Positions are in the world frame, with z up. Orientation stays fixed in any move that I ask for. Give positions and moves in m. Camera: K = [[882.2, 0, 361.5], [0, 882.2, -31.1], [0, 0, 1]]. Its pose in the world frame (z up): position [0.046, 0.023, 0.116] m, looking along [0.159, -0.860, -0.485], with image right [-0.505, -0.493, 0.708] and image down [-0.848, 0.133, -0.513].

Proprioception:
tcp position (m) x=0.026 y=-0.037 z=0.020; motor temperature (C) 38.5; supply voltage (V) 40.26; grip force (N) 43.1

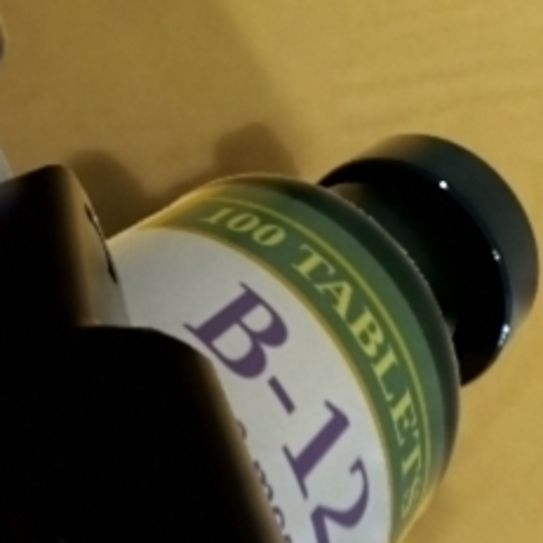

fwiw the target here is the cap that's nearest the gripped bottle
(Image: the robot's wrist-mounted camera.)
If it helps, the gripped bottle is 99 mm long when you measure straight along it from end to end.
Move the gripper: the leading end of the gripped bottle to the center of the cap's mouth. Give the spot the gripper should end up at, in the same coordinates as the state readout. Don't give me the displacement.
x=0.024 y=-0.038 z=0.022
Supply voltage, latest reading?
40.26 V
